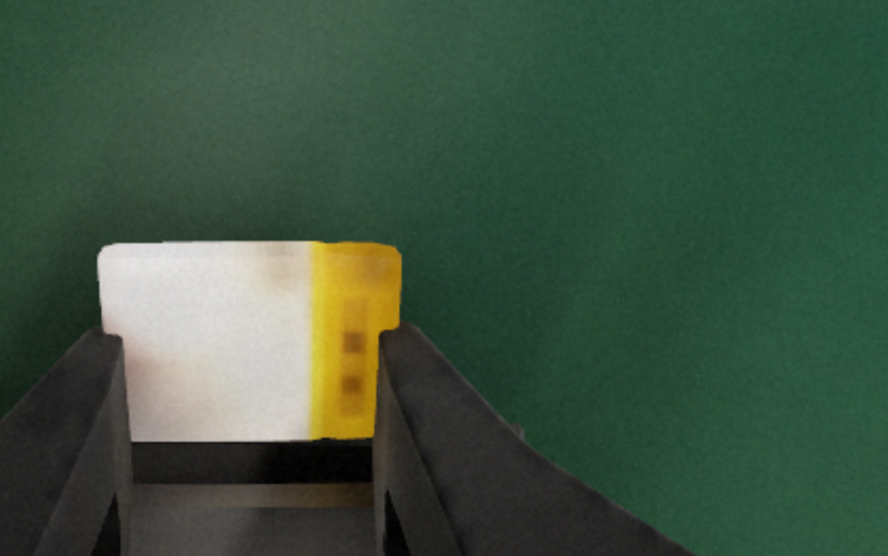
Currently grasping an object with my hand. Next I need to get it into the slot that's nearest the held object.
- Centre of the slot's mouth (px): (247, 463)
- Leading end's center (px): (252, 434)
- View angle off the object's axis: 41.0°
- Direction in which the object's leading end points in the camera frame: [0.01, 0.75, 0.67]
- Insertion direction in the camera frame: [-0.01, 0.85, 0.52]
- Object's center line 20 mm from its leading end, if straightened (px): (254, 237)
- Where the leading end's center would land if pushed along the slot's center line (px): (252, 462)
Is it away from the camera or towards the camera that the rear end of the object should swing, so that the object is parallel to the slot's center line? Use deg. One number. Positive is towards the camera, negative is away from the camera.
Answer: -10.4
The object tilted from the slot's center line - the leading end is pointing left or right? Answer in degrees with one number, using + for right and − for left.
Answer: 1.0
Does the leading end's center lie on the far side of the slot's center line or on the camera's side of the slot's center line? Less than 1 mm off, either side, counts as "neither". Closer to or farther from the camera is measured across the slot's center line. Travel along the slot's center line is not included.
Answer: neither
